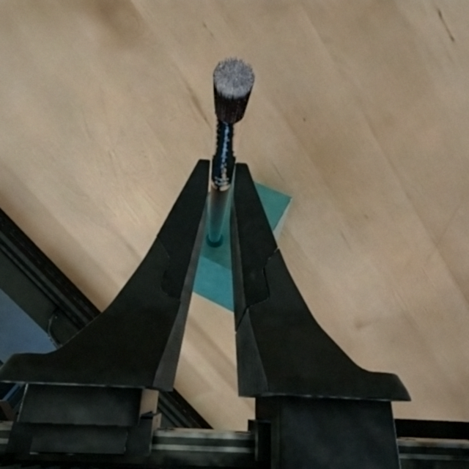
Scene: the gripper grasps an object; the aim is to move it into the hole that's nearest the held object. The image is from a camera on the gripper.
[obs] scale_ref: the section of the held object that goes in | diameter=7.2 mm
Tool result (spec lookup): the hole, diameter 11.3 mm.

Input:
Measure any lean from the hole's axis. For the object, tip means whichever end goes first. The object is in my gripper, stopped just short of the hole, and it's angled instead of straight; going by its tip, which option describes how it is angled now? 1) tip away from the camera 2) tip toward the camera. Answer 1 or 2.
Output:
1
